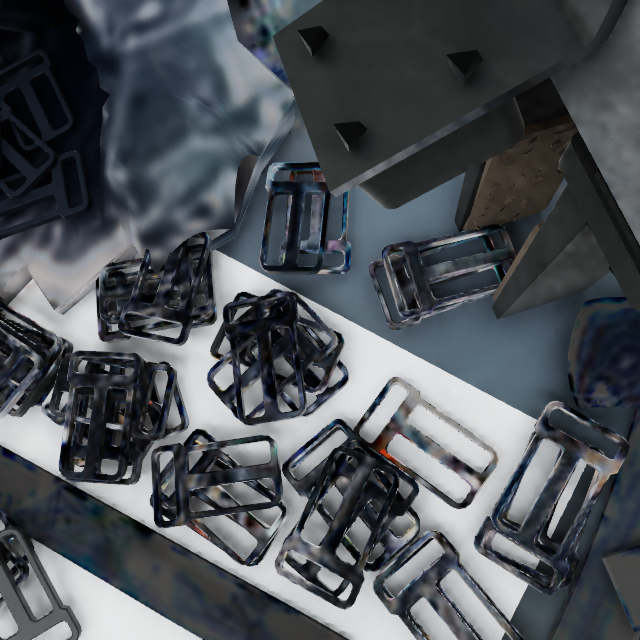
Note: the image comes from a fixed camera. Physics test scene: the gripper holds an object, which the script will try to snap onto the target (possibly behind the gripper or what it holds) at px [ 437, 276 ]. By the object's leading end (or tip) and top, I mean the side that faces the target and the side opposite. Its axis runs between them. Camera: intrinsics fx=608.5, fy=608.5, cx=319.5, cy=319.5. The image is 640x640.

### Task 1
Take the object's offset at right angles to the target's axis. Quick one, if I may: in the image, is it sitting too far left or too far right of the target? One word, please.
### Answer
right

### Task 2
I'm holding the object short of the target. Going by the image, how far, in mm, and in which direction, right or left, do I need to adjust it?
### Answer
3.6 mm, left

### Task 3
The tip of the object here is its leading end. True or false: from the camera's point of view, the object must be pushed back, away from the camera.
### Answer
False

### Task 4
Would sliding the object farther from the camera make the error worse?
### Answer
Yes

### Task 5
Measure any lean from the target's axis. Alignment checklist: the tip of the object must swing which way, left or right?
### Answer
right
